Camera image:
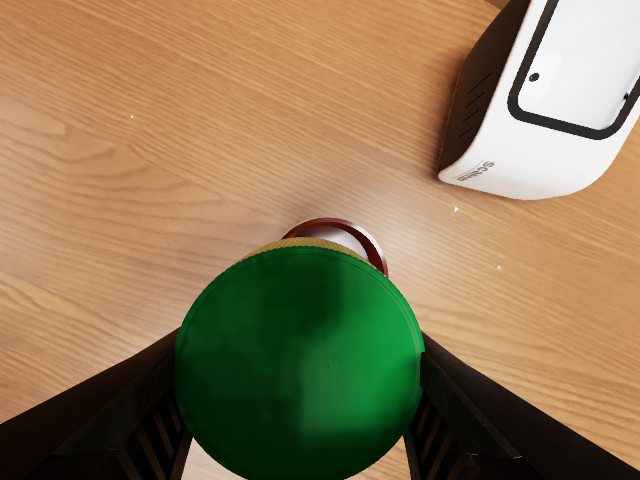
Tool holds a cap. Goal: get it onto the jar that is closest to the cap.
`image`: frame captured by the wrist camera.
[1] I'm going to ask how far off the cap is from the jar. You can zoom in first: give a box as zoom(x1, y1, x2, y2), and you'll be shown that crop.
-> zoom(140, 120, 480, 460)
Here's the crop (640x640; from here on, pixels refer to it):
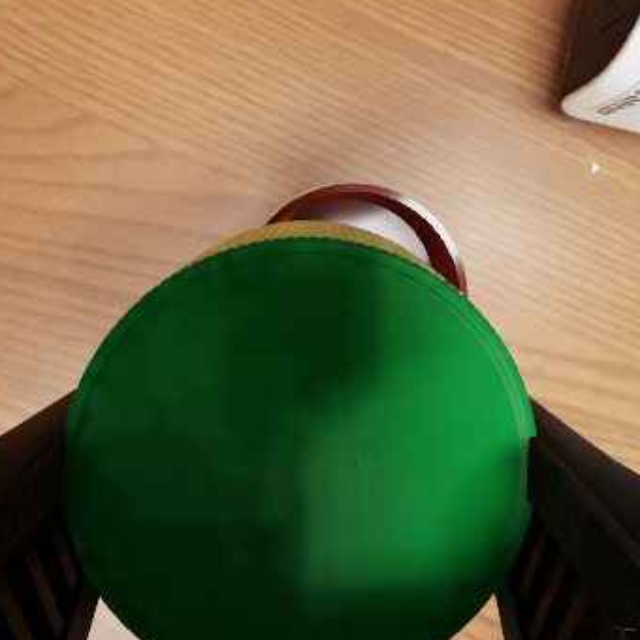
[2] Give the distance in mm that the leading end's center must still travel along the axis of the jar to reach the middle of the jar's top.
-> Hard to tell when looking along the axis: about 20 to 32 mm. A side view would settle it.
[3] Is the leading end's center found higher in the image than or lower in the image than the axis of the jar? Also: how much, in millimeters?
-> 14.4 mm lower
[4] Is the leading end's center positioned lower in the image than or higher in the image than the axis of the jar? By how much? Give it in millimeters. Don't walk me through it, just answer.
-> 14.4 mm lower
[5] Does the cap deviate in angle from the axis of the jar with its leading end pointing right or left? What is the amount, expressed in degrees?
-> 0.4 deg right
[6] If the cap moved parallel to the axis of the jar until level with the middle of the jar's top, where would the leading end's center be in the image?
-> (309, 356)
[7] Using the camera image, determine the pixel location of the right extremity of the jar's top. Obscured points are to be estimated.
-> (468, 297)
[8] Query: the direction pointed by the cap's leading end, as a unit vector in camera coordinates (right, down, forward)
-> [-0.05, -0.08, 1.00]
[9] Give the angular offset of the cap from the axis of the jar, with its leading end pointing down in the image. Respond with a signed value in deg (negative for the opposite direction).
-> -4.8
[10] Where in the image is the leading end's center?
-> (308, 397)
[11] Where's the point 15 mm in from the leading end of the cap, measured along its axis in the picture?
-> (306, 439)
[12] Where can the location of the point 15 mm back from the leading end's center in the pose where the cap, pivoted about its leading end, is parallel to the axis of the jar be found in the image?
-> (307, 431)
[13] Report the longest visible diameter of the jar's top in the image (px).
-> 233
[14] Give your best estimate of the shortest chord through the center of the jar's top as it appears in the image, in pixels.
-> 227
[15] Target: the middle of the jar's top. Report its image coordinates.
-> (354, 298)
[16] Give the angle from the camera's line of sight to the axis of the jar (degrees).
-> 10.0
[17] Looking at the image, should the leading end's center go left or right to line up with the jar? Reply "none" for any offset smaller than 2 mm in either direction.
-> right
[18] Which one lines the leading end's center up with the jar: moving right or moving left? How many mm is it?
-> 11.3 mm right
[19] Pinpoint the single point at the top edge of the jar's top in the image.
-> (354, 182)
